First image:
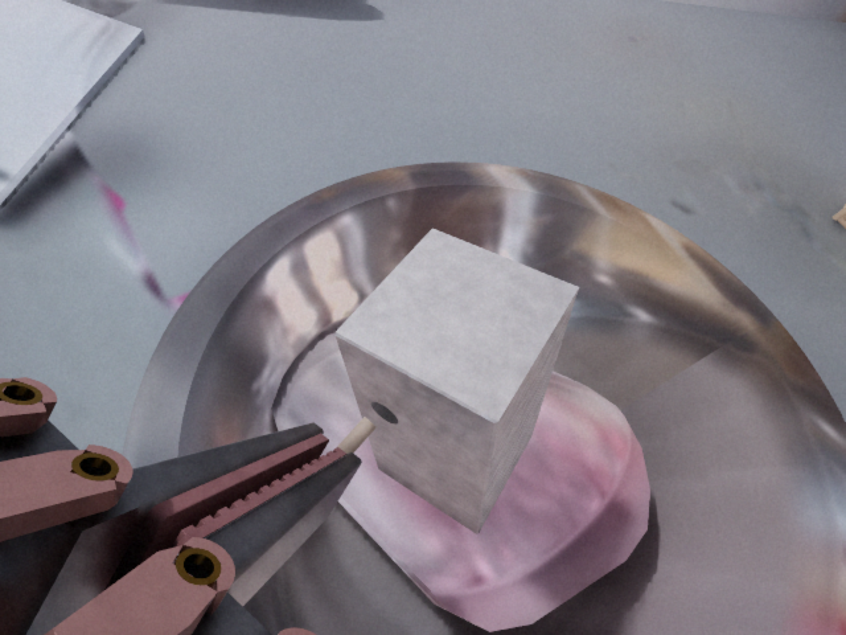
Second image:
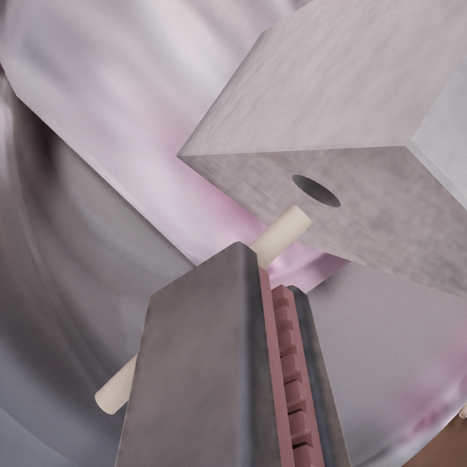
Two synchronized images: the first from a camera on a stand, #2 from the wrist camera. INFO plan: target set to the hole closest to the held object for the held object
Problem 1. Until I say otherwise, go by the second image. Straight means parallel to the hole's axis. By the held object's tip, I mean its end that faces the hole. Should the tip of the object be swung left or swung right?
It should be swung left.

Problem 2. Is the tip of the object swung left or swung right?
It's swung right.

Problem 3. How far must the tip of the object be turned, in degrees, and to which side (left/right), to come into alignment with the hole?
13 degrees, left

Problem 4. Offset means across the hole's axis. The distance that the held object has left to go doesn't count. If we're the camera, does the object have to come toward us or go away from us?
away from us

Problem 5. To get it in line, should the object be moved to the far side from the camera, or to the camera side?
To the far side from the camera, 2.2 mm.

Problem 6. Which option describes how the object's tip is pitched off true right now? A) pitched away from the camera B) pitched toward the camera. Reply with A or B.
B
